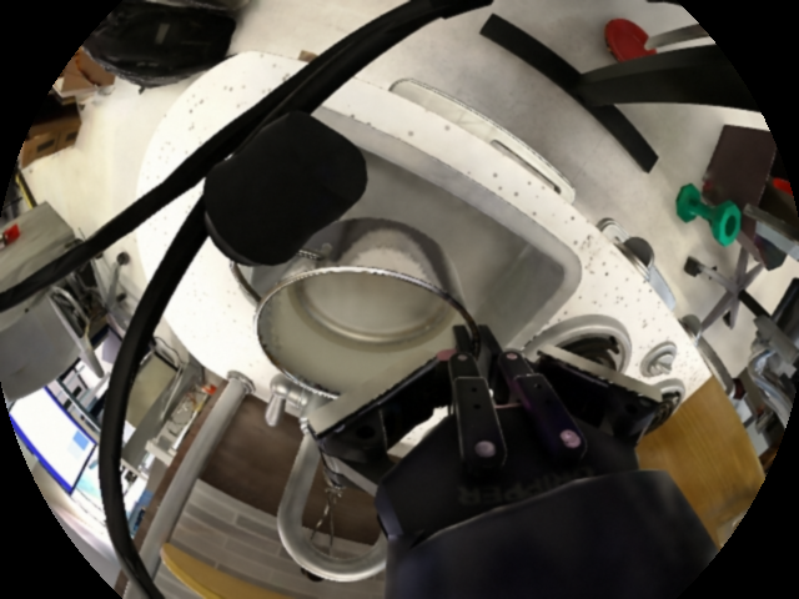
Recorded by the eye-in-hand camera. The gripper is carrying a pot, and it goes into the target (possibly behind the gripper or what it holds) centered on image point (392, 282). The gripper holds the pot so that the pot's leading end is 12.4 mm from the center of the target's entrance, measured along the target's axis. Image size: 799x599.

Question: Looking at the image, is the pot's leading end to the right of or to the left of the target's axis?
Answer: left
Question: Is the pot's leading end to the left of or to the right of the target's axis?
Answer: left
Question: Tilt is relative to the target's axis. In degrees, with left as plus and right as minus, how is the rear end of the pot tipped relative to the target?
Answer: -9°
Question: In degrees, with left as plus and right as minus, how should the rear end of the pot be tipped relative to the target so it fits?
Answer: +9°
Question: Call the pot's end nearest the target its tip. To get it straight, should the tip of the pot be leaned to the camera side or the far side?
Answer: Lean it 8° to the far side.
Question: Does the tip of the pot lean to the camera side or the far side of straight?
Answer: It leans to the camera side, by 8°.
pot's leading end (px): (373,286)
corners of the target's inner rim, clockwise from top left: (293,119), (571,273), (457,391), (248,292)
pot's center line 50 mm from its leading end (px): (366,342)
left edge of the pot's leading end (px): (302,268)
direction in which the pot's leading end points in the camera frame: [0.03, -0.69, 0.72]
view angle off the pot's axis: 42 degrees
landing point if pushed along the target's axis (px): (377,278)
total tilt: 12 degrees
